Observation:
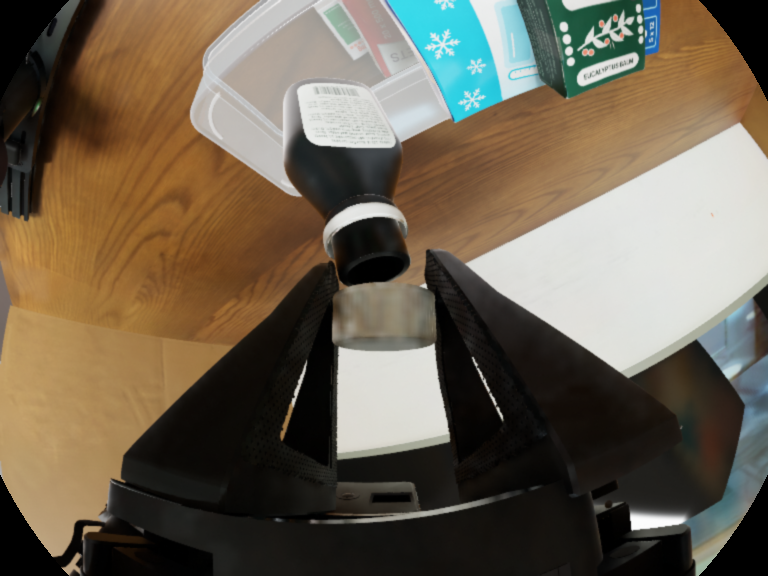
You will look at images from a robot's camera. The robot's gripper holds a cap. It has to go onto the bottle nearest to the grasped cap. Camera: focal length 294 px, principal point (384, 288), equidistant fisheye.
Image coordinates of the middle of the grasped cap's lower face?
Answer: (383, 299)

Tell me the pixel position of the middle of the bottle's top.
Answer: (375, 272)

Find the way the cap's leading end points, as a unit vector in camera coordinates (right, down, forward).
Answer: [-0.01, -0.94, 0.34]

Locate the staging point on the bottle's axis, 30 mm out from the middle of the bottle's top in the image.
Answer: (400, 359)

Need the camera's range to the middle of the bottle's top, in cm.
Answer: 9.8 cm

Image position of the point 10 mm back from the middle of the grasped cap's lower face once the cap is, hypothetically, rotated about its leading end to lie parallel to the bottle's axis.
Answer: (392, 330)

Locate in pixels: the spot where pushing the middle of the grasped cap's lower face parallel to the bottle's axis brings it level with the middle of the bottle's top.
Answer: (374, 265)

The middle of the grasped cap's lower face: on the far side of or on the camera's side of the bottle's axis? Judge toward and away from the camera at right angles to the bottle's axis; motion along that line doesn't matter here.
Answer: camera's side

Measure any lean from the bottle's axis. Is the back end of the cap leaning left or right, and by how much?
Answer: Left, 14.4°

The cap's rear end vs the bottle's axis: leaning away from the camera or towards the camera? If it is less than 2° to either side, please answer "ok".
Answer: away

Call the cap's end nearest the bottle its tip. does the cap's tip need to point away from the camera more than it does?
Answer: yes
